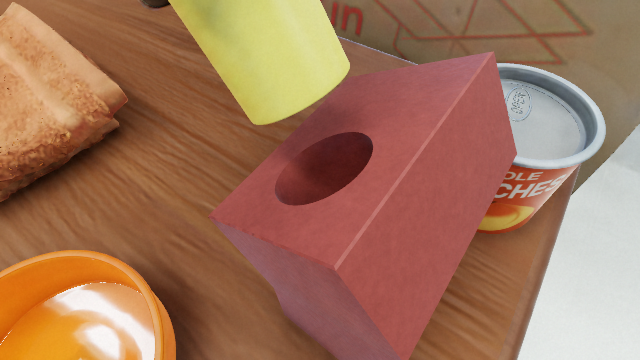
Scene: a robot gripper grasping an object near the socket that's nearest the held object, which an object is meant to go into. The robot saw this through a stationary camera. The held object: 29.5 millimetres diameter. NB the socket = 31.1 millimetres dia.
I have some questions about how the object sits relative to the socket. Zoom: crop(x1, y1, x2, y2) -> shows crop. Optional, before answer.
crop(190, 0, 500, 310)
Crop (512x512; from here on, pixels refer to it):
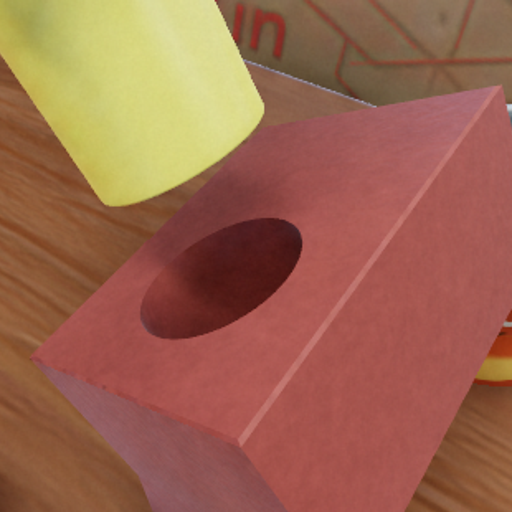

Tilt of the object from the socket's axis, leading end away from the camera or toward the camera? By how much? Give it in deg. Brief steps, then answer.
If it were straight, the object would be seen about 74° from end-on
It's seen about 75° from end-on
Its tail end leans 75 - 74 = 1° away from the camera, so its leading end points toward the camera
Answer: Toward, 1 deg

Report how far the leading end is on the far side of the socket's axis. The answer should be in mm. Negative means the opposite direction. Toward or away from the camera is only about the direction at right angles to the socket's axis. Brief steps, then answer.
Leading end at (180, 151), socket at (217, 273)
Gap along the axis ≈ 20.3 mm
Pushed straight in, it lands at (237, 250)
Its miss has a component of 10.1 px away from the camera
Scale that way ≈ 2.68 px/mm
Offset = 10.1 / 2.68 = 3.8 mm
Answer: 3.8

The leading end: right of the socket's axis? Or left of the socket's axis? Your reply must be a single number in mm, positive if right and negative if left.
5.0
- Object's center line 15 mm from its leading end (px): (129, 63)
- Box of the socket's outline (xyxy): [139, 217, 302, 339]
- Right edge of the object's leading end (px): (260, 103)
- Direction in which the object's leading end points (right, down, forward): [0.47, 0.74, 0.49]
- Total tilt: 1 deg
